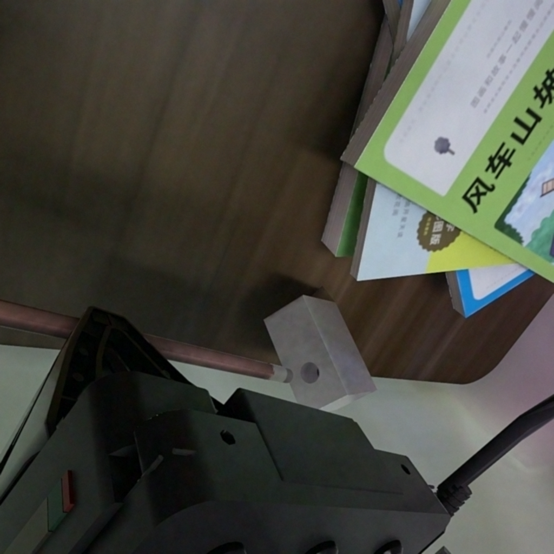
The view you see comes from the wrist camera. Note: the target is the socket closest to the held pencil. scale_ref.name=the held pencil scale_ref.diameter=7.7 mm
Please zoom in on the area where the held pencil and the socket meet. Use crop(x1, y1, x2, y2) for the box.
crop(240, 290, 380, 430)
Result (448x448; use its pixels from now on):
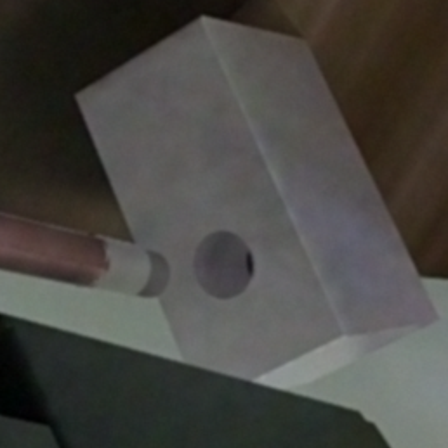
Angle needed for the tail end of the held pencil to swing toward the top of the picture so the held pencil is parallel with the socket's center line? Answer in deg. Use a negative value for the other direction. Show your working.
Leading end at [155, 275]
30 mm back along its center line: [16, 245]
If it were straight, that would be at [40, 284]
The difference has a component of 41.1 px toward the top of the picture
At about 7.63 px/mm, that's 41.1 / 7.63 = 5.4 mm
Its tail end leans asin(5.4 / 30) = 10° that way, so its leading end points toward the bottom of the picture
Answer: -10
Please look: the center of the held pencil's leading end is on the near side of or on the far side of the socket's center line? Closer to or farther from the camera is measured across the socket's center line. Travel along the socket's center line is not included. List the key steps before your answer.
Leading end at [155, 275], socket at [223, 264]
Gap along the axis ≈ 31.6 mm
Pushed straight in, it lands at [250, 268]
Its miss has a component of 27.2 px to the near side
Scale that way ≈ 5.3 px/mm
Offset = 27.2 / 5.3 = 5.1 mm
Answer: Near side
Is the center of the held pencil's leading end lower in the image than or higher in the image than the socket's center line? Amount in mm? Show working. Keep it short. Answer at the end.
Leading end at [155, 275], socket at [223, 264]
Gap along the axis ≈ 31.6 mm
Pushed straight in, it lands at [250, 268]
Its miss has a component of 5.8 px toward the bottom of the picture
Scale that way ≈ 6.07 px/mm
Offset = 5.8 / 6.07 = 1.0 mm
Answer: 1.0 mm lower
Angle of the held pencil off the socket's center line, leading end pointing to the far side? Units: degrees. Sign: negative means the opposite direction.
-8
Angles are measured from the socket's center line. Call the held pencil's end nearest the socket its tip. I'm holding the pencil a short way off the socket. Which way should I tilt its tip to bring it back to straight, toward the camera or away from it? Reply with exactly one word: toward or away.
away
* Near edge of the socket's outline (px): [253, 262]
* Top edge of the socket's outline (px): [220, 230]
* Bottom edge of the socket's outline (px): [225, 299]
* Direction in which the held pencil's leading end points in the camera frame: [0.64, 0.29, 0.71]
